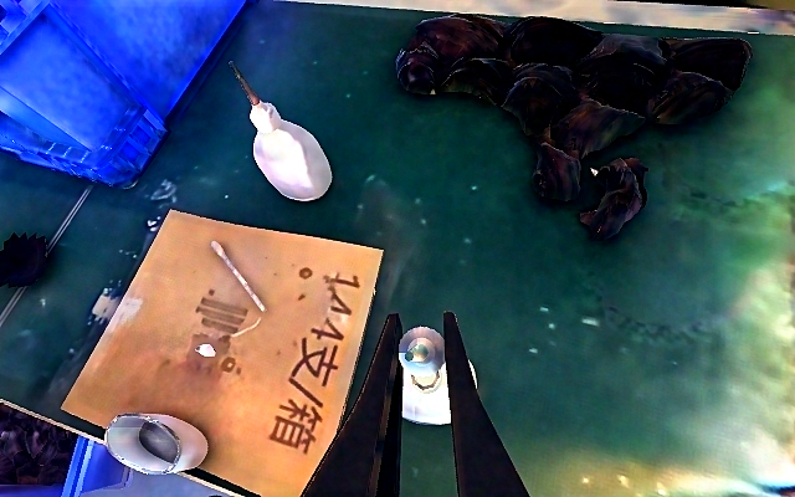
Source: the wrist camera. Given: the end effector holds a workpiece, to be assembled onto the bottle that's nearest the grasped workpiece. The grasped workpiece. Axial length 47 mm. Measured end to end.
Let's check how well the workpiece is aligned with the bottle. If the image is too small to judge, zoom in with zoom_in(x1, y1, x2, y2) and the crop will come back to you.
zoom_in(360, 290, 490, 420)
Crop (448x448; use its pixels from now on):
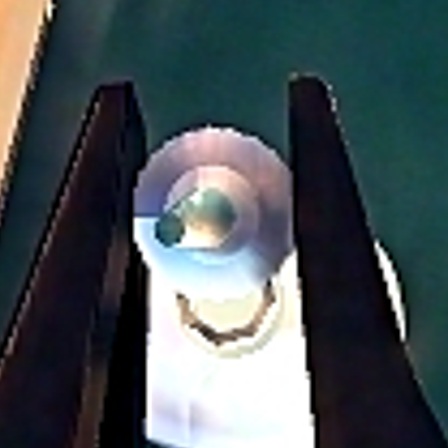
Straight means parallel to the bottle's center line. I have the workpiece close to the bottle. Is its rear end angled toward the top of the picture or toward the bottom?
Bottom
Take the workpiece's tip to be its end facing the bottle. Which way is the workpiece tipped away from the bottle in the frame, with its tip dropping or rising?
rising
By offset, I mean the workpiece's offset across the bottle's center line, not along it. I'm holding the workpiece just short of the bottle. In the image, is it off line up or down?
up
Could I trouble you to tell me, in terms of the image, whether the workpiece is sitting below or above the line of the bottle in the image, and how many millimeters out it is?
Above, 5 mm
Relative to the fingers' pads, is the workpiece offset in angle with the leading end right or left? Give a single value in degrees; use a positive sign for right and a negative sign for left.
+1
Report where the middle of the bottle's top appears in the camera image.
[224, 292]
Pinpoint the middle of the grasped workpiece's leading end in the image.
[222, 210]
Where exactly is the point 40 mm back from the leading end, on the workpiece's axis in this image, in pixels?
[179, 225]
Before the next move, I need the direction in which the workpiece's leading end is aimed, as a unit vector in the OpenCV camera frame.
[0.14, 0.22, 0.96]
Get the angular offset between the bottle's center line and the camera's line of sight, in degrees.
7 degrees
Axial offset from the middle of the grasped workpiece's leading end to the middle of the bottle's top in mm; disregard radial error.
Unclear from nearly end-on: about 24 to 43 mm. A look from the side would settle it.
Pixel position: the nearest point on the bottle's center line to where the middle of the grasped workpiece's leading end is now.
[200, 256]
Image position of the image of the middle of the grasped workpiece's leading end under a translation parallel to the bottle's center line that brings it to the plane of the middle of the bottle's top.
[242, 254]
